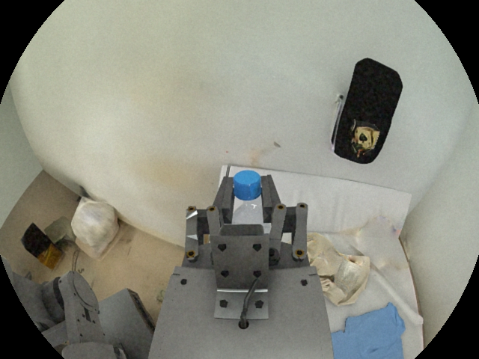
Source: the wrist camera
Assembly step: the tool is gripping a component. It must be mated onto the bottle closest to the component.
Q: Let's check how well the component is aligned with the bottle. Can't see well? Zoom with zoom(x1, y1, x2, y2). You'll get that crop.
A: zoom(190, 140, 290, 240)
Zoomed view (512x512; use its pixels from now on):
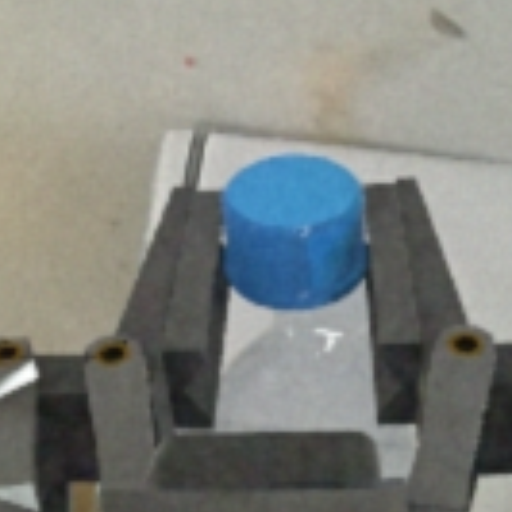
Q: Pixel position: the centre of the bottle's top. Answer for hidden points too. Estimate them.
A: (329,310)
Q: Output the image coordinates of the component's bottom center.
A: (296,263)
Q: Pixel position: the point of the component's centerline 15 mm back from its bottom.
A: (293,210)
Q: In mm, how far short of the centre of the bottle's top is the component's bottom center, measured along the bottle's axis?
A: 7.5 mm
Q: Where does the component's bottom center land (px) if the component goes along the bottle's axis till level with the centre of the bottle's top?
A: (293,285)
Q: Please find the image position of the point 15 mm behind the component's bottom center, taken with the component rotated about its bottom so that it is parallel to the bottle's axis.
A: (301,216)
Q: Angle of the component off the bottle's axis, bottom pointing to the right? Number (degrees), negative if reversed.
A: +8
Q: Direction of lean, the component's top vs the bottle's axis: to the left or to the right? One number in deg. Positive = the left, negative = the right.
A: +8
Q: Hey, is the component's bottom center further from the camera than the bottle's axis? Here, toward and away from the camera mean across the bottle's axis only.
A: Yes
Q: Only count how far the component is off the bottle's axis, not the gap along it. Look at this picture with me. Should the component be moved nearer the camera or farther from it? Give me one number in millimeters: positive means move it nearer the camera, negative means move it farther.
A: +6.2 mm
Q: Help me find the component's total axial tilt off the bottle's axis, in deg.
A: 10 deg
